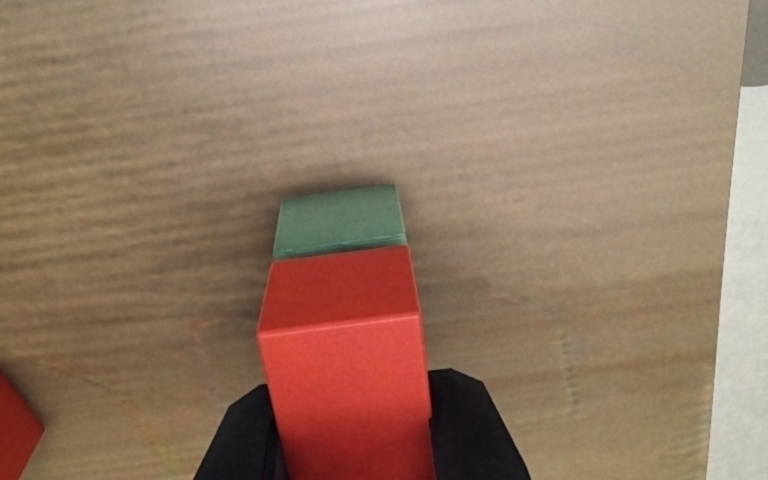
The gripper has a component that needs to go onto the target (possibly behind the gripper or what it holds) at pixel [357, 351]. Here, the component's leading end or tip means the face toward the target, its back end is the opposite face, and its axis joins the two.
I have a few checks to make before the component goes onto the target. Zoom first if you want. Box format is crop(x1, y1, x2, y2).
crop(130, 40, 570, 480)
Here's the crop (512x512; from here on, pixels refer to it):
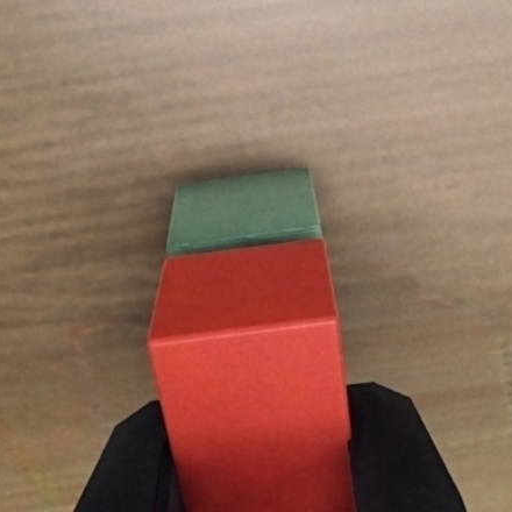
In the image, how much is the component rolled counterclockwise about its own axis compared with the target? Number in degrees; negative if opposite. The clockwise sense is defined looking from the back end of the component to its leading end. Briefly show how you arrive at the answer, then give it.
Across its leading end, its midline runs from x=191, y=388 to x=339, y=370
Matched to the target, that would run from x=191, y=389 to x=339, y=370
So it's rolled about 0°
Answer: 0
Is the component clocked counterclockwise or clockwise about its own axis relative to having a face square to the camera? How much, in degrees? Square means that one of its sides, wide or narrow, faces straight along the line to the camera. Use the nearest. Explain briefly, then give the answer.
Across its leading end, its midline runs from x=191, y=388 to x=339, y=370
Square to the camera, that would run from x=190, y=381 to x=339, y=377
So it's rolled about 7° counterclockwise
Answer: 7° counterclockwise
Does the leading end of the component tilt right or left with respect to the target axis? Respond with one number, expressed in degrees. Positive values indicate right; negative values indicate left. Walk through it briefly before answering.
Leading end at x=265, y=379
20 mm back along its center line: x=266, y=444
If it were straight, that would be at x=268, y=447
The difference has a component of 1.5 px left
At about 5.59 px/mm, that's 1.5 / 5.59 = 0.3 mm
Its back end leans asin(0.3 / 20) = 1° that way, so its leading end points right
Answer: 1
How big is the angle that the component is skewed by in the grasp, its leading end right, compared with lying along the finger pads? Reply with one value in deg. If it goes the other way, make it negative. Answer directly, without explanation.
-1
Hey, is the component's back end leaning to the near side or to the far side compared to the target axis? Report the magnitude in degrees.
2° to the near side
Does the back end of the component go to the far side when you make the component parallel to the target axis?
Yes
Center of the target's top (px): x=264, y=362
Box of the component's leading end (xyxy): [163, 235, 352, 503]
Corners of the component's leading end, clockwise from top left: x=163, y=256, x=323, y=235, x=352, y=486, x=214, y=503
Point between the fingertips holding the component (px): x=268, y=440
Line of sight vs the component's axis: 35°
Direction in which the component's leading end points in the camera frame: [-0.05, -0.42, 0.91]
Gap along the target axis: 5.7 mm
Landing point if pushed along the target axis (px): x=264, y=363
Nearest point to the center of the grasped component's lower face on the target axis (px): x=265, y=379
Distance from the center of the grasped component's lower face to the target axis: 0.1 mm
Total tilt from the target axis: 2°
